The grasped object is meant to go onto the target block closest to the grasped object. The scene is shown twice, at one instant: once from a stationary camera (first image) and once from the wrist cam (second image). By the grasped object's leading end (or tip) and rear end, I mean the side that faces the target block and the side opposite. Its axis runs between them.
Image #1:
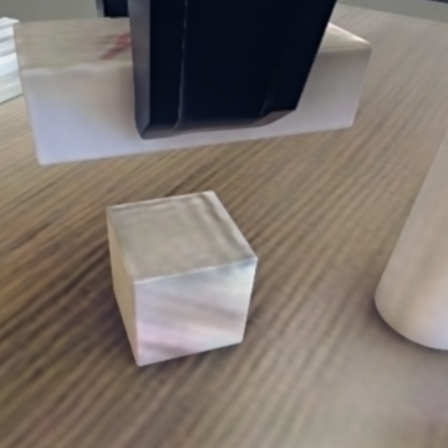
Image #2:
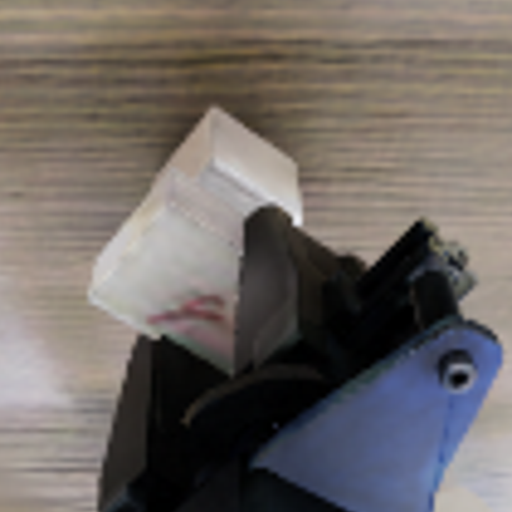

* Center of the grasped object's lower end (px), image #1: (185, 114)
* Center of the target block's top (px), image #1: (177, 230)
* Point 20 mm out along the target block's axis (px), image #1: (179, 150)
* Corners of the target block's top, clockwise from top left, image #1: (104, 205), (214, 188), (260, 258), (130, 283)
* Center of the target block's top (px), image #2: (223, 230)
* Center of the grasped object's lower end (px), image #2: (243, 284)
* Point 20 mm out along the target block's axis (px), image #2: (222, 278)
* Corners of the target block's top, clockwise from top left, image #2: (211, 157), (305, 220), (234, 296), (142, 239)
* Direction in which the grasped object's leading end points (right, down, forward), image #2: [-0.01, -0.49, 0.87]
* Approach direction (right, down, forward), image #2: [0.01, -0.51, 0.86]
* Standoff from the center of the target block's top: 25.1 mm
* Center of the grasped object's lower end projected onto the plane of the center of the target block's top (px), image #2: (242, 223)
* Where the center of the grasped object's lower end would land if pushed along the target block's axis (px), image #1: (182, 217)
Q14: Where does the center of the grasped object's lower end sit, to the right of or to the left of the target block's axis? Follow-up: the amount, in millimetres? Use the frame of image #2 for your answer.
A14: 4.7 mm right
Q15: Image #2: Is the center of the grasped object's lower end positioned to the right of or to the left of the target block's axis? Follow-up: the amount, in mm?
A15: 4.7 mm right
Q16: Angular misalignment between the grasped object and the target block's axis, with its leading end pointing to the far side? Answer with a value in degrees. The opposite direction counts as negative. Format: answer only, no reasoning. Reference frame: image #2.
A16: 1.4
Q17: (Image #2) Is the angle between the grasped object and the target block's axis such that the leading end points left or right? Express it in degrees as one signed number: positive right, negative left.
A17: -0.9
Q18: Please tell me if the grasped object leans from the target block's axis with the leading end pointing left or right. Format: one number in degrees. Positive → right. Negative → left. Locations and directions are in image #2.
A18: -0.9
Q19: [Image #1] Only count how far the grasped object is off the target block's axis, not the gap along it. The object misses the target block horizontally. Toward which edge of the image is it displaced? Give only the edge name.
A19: right
